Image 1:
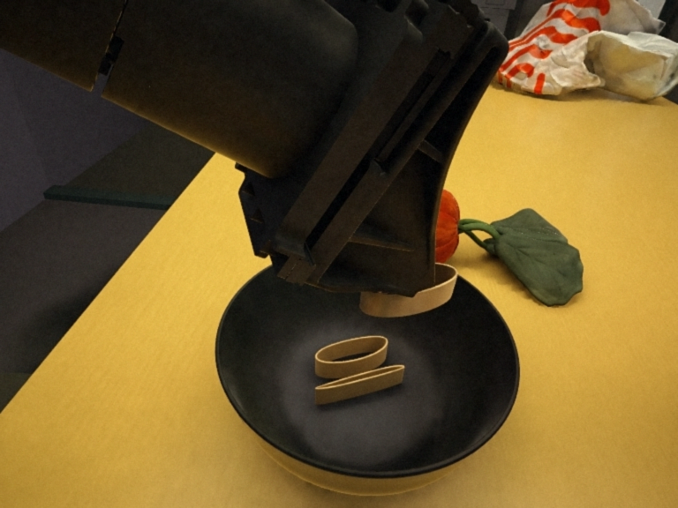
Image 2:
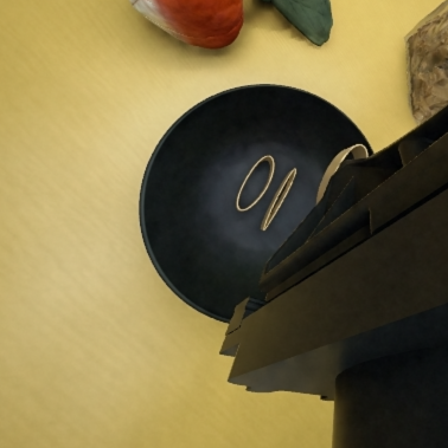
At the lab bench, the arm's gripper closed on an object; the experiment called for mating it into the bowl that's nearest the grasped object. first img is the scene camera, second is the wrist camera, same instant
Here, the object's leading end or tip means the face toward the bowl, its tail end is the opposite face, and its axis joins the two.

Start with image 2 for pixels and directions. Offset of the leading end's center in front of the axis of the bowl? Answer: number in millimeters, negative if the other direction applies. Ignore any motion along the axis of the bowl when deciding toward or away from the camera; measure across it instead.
-19.4

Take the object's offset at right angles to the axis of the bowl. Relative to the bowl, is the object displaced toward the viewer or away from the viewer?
Away from the viewer

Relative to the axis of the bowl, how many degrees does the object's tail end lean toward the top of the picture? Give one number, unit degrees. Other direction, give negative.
-1

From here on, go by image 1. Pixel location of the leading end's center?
(406, 300)

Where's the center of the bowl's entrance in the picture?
(367, 327)

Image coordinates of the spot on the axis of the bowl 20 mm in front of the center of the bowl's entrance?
(370, 301)

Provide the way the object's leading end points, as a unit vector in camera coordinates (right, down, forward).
[-0.06, 0.80, 0.60]

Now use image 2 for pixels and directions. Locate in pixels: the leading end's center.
(336, 182)

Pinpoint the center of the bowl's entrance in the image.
(295, 194)

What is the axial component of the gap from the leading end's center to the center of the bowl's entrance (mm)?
29.8 mm

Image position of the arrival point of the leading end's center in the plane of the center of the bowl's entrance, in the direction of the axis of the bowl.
(319, 186)

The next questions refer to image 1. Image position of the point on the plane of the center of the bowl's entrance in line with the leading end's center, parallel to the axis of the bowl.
(398, 339)
